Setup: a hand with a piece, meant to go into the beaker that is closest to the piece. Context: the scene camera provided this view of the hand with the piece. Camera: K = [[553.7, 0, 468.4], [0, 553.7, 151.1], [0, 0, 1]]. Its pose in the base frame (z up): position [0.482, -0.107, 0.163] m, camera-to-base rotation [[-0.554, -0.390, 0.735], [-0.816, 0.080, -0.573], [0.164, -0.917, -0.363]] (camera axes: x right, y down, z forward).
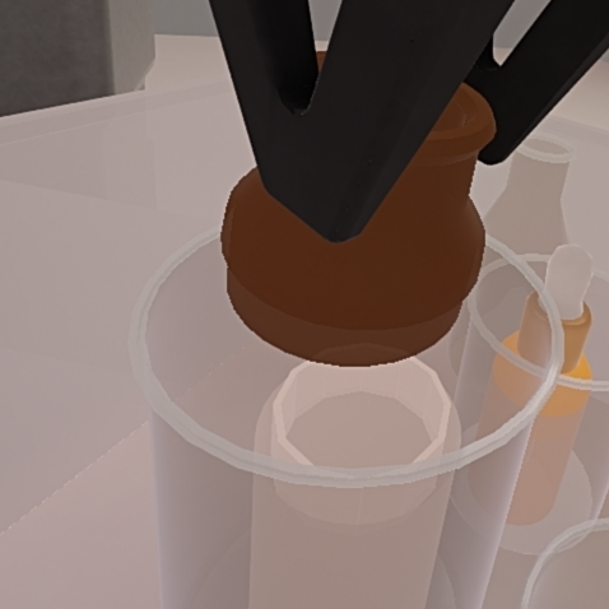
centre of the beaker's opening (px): (365, 292)
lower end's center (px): (351, 275)
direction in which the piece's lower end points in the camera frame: [-0.24, 0.88, 0.42]
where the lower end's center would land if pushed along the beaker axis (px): (348, 302)
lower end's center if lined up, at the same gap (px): (368, 266)
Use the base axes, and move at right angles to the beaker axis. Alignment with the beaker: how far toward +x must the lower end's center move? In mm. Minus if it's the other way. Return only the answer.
1.4
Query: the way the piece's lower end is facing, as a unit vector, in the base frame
[0.10, 0.02, -1.00]
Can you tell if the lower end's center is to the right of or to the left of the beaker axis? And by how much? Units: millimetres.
2.7 mm left
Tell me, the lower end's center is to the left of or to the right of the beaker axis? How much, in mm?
2.7 mm left
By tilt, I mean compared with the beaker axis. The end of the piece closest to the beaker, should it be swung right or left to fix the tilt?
It should be swung right.
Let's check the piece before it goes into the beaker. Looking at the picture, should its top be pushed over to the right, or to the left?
Left
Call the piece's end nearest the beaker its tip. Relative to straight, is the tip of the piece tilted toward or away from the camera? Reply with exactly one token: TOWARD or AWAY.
AWAY
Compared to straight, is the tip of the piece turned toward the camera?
No
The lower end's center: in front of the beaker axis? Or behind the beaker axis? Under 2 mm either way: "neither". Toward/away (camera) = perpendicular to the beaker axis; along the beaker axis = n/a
in front
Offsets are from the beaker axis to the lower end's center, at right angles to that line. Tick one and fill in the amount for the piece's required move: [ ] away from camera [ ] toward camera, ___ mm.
Away from camera, 3.0 mm
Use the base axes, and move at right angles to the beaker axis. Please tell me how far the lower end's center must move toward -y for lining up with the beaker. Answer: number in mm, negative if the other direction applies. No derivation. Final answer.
3.8
